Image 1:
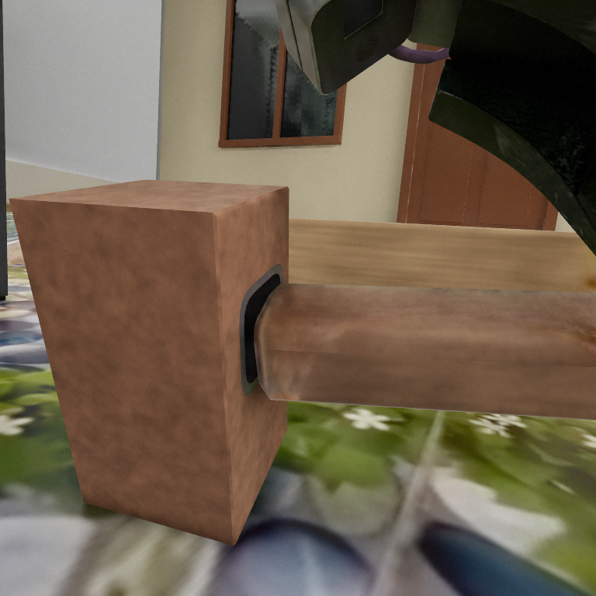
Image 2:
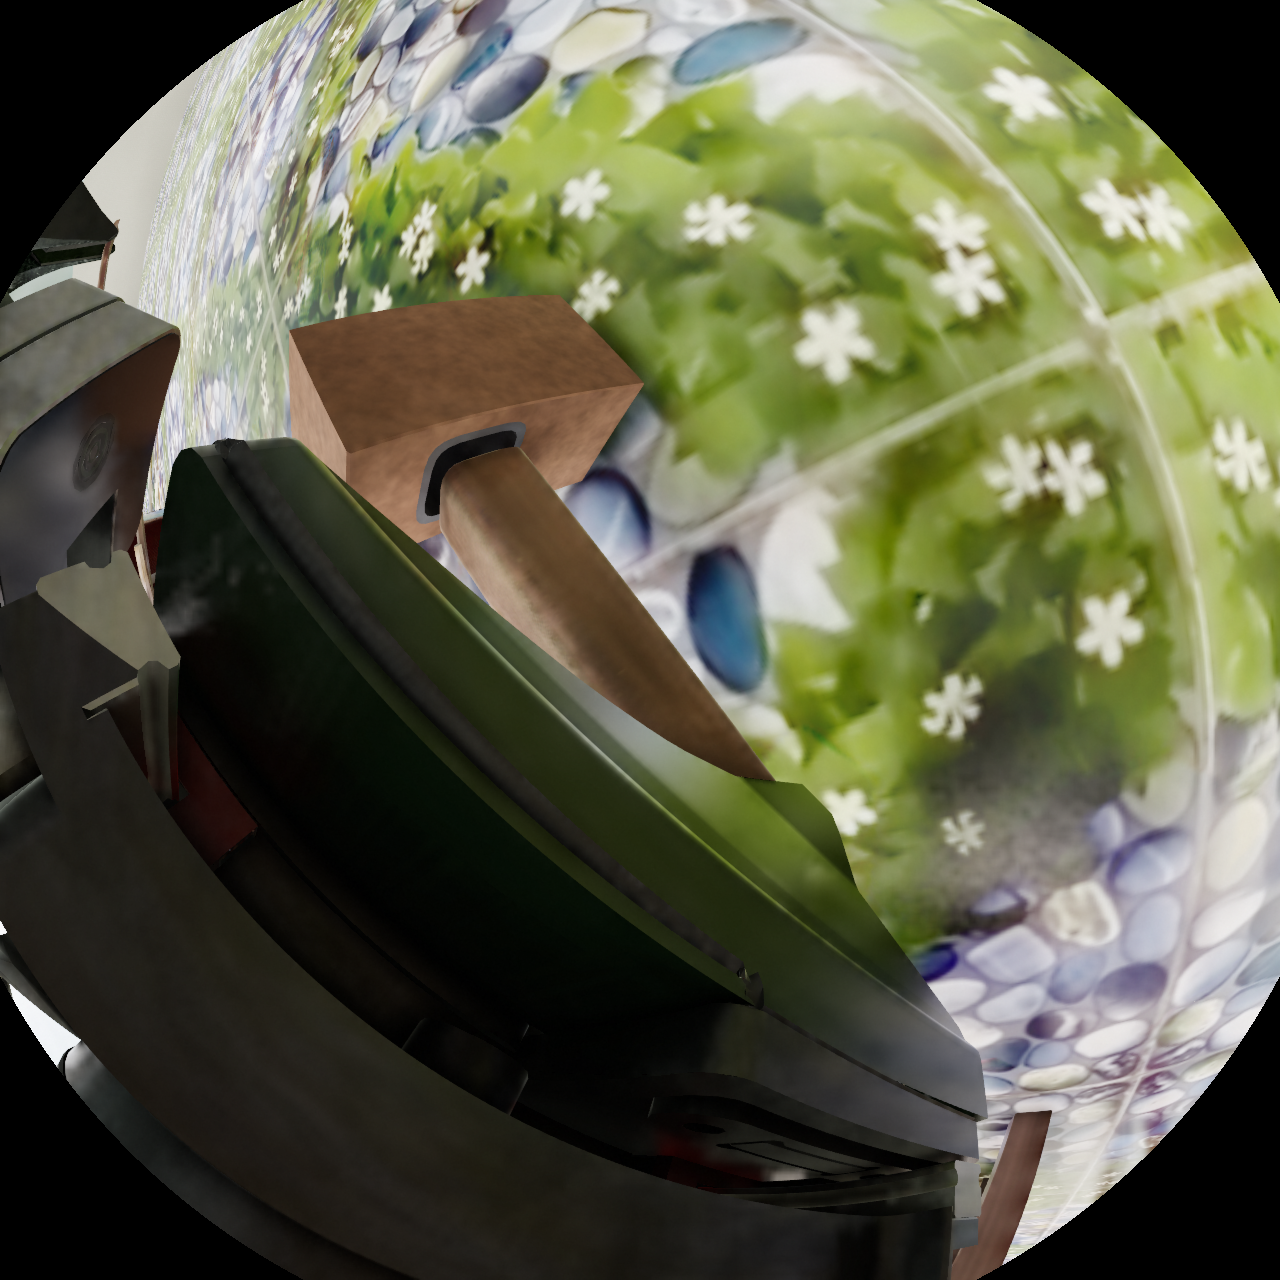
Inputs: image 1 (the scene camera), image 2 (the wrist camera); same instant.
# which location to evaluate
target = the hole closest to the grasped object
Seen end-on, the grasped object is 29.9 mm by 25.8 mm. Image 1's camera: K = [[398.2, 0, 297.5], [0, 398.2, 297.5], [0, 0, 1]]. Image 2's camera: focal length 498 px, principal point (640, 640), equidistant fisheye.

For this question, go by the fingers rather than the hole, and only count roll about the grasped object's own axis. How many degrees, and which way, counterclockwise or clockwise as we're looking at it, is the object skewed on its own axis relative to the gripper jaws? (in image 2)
32.5 degrees counterclockwise
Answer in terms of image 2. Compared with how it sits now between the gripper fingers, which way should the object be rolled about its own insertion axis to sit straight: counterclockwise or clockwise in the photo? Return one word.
clockwise
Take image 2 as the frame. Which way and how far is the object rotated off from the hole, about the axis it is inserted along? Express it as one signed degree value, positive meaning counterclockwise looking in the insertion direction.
+5.3°
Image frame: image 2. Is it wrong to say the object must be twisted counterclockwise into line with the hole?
Yes
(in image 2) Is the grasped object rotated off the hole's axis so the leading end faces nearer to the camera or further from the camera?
further
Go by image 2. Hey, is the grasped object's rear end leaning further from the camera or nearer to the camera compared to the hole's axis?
nearer
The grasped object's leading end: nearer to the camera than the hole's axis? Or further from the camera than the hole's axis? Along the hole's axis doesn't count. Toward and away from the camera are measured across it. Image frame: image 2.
further
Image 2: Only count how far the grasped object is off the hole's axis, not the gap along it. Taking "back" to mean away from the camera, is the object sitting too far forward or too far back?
too far back
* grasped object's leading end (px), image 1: (266, 337)
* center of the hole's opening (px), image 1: (264, 325)
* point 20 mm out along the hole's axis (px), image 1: (331, 334)
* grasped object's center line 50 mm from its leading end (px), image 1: (449, 344)
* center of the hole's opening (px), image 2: (469, 474)
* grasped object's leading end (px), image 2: (475, 485)
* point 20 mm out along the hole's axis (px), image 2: (505, 527)
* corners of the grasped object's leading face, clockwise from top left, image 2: (440, 464), (516, 440), (504, 502), (438, 527)
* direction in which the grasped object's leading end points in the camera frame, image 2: [-0.59, -0.79, 0.17]
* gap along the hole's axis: 2 mm
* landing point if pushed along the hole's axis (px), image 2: (472, 480)
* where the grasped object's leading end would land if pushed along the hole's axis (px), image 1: (260, 337)
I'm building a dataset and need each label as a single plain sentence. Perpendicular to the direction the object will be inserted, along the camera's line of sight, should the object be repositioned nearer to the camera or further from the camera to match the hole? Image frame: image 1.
It should be repositioned further from the camera.
